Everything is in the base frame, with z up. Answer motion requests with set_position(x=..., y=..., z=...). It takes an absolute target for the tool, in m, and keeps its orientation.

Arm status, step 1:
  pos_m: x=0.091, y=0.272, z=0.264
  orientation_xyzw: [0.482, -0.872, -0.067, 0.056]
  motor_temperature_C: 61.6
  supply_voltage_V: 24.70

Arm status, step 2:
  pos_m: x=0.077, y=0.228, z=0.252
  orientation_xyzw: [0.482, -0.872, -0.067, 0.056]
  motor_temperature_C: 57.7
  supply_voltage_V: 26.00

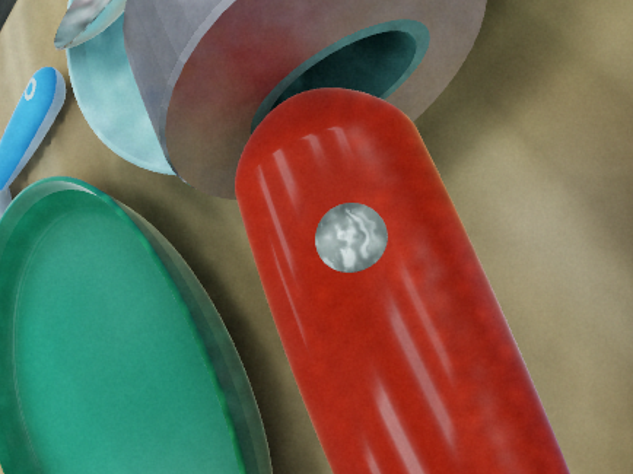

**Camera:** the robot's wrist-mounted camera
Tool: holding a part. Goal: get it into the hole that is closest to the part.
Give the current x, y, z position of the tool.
x=0.077, y=0.228, z=0.252
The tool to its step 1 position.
set_position(x=0.091, y=0.272, z=0.264)
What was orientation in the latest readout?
[0.482, -0.872, -0.067, 0.056]
